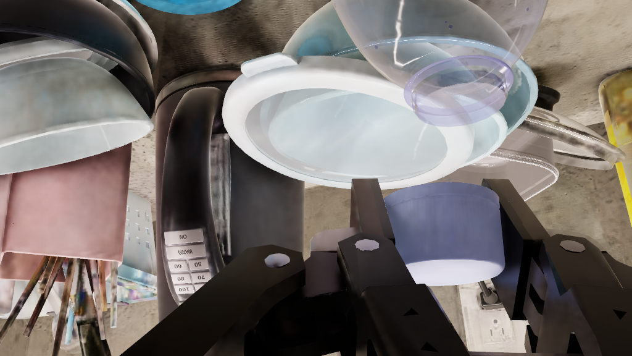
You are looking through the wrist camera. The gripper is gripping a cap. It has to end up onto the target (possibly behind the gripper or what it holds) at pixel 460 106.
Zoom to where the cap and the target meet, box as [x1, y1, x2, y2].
[280, 0, 610, 330]
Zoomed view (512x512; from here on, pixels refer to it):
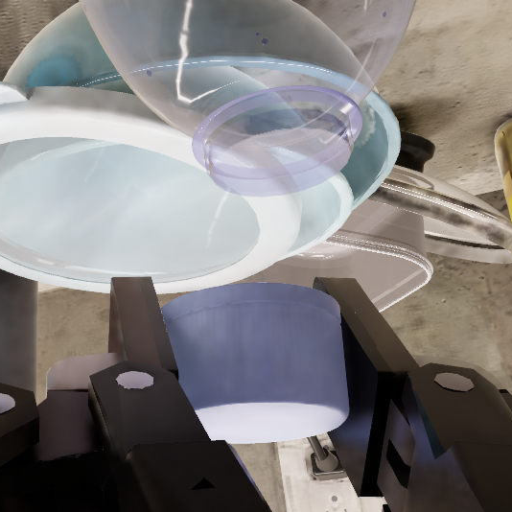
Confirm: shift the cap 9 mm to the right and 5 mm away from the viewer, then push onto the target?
No. Tilt the cap's rear end 3.0 degrees to the right, pivoting on its leading end. Then make that move, and guide it straight on.
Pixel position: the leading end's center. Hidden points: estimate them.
(245, 315)
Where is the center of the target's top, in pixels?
(279, 165)
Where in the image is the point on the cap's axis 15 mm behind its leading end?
(252, 403)
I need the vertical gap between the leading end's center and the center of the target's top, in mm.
30 mm
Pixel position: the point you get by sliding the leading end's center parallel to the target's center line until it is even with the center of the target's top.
(224, 159)
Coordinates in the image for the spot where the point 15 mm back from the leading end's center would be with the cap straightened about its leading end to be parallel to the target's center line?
(257, 403)
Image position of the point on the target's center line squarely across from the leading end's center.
(304, 318)
